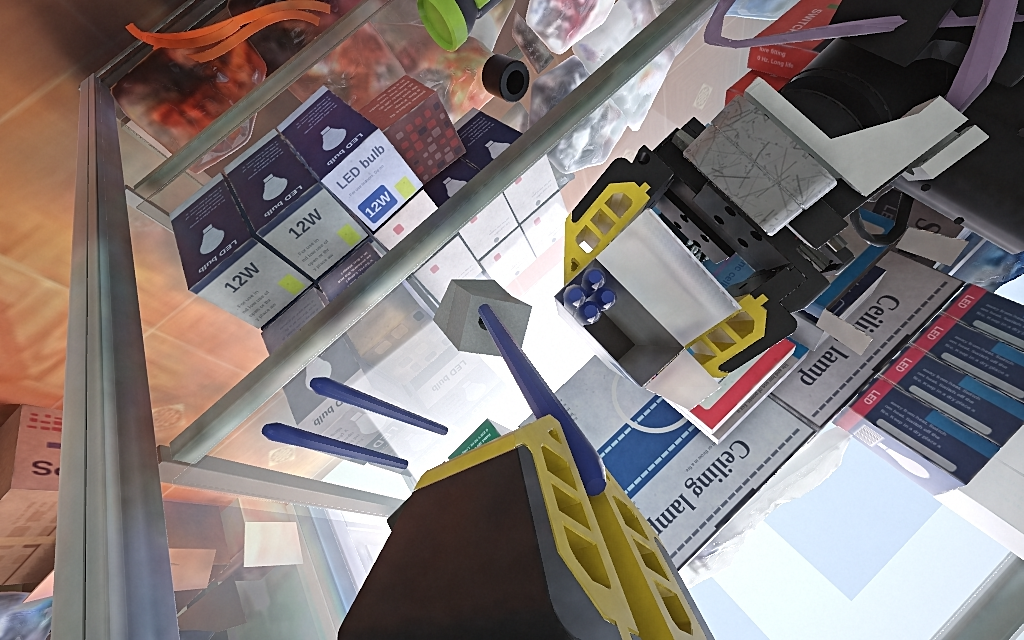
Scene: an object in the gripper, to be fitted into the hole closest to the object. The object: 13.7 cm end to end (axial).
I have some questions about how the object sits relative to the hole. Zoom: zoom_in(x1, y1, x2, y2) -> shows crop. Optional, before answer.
zoom_in(430, 270, 530, 370)
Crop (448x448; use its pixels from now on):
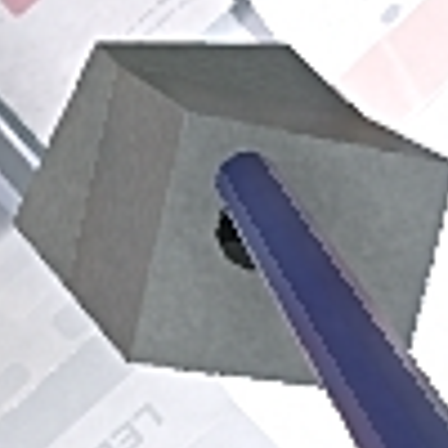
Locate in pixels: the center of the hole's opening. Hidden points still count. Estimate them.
(259,228)
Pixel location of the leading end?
(246,181)
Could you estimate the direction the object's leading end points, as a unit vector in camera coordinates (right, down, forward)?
[-0.26, -0.35, 0.90]
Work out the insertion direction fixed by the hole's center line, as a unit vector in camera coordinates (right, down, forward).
[-0.36, -0.24, 0.90]
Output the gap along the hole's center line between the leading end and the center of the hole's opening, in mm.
4.4 mm
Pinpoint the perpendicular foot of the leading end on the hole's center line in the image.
(270,237)
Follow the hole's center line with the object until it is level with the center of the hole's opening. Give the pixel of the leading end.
(236,173)
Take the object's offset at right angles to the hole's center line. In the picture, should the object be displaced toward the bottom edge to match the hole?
Yes
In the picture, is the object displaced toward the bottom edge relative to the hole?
No
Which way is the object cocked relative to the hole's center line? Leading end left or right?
Right
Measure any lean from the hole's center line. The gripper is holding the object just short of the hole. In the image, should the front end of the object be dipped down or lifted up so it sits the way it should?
down
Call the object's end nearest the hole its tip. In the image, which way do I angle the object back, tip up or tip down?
Tip down
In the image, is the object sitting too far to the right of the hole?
No
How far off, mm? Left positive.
3.0 mm
